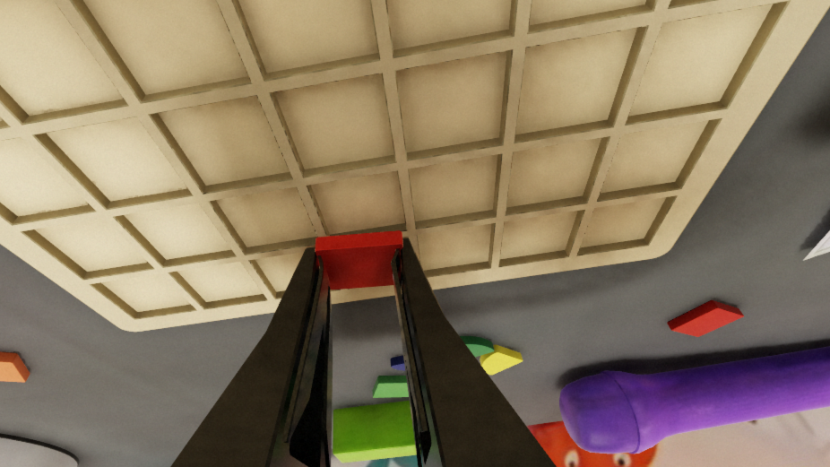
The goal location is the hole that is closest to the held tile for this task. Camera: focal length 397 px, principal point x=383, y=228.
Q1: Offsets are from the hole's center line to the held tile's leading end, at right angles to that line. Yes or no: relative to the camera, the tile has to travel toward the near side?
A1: Yes
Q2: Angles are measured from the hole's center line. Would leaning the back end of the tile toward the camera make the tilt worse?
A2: No
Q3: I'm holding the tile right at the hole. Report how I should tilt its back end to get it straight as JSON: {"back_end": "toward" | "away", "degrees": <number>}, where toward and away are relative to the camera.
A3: {"back_end": "toward", "degrees": 6}
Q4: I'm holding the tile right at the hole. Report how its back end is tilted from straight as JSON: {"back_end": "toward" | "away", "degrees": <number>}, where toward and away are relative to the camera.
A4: {"back_end": "away", "degrees": 6}
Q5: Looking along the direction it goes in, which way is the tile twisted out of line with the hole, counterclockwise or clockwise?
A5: It's twisted 4° clockwise out of line.
